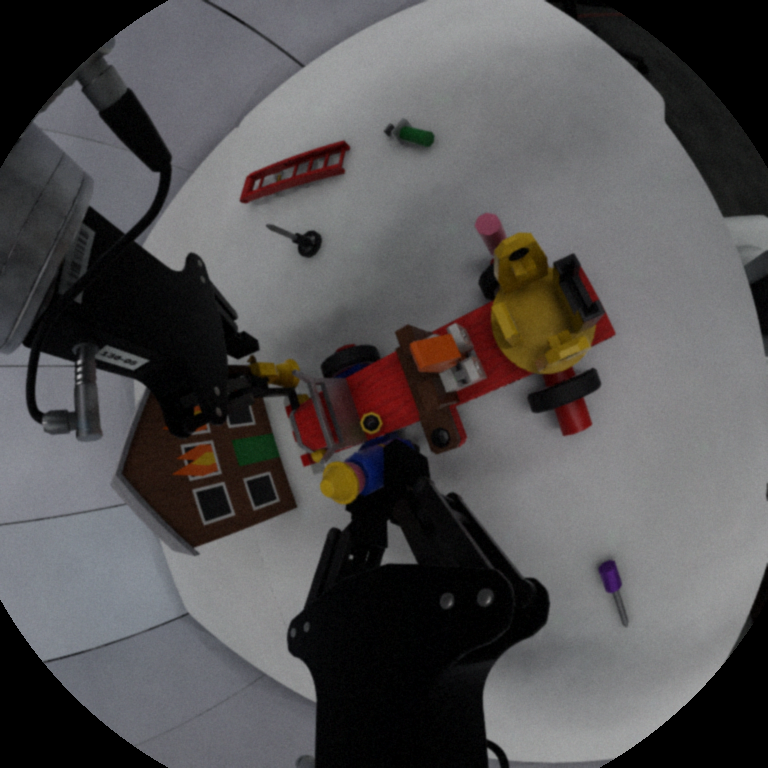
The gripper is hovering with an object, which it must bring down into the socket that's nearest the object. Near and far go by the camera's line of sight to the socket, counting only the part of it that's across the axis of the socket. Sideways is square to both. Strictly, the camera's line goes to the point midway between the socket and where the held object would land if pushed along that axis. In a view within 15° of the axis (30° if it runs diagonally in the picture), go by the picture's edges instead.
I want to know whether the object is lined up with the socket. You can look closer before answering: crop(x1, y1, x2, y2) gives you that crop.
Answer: crop(390, 390, 490, 490)
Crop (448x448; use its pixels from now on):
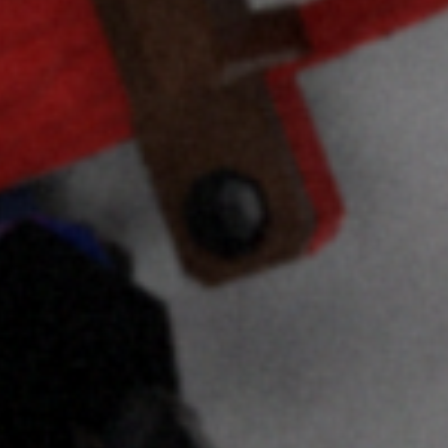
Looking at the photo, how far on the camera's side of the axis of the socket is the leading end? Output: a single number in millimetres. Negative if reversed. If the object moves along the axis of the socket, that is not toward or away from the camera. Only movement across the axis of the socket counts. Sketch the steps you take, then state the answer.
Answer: Leading end at [117, 263], socket at [226, 214]
Gap along the axis ≈ 31.0 mm
Pushed straight in, it lands at [212, 215]
Its miss has a component of 12.4 px away from the camera
Scale that way ≈ 6.89 px/mm
Offset = 12.4 / 6.89 = 1.8 mm
So: -1.8
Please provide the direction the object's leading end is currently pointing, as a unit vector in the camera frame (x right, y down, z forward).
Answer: [0.52, -0.01, 0.86]
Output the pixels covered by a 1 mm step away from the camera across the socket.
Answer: 6.9
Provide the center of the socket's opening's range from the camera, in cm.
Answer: 18.3 cm
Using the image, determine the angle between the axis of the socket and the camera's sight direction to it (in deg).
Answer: 23
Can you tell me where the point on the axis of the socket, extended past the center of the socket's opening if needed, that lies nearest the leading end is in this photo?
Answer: [133, 263]
